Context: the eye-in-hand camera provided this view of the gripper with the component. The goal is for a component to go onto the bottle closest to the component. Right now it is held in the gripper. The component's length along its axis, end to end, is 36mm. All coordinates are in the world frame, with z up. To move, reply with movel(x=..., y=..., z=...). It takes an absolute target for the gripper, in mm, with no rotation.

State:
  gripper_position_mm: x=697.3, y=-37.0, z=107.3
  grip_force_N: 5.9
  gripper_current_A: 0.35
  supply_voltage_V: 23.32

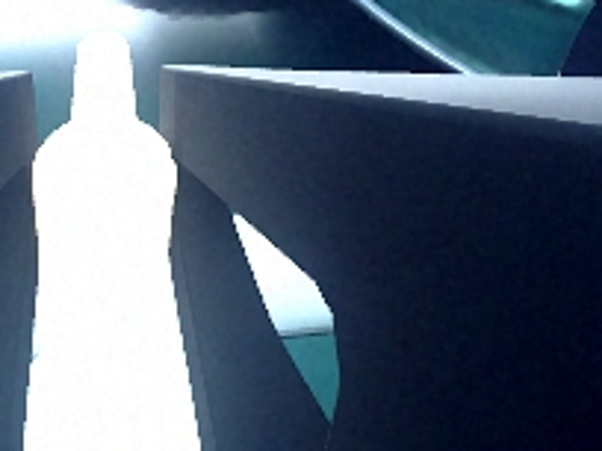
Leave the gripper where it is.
movel(x=697.3, y=-37.0, z=107.3)

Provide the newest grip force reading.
5.9 N
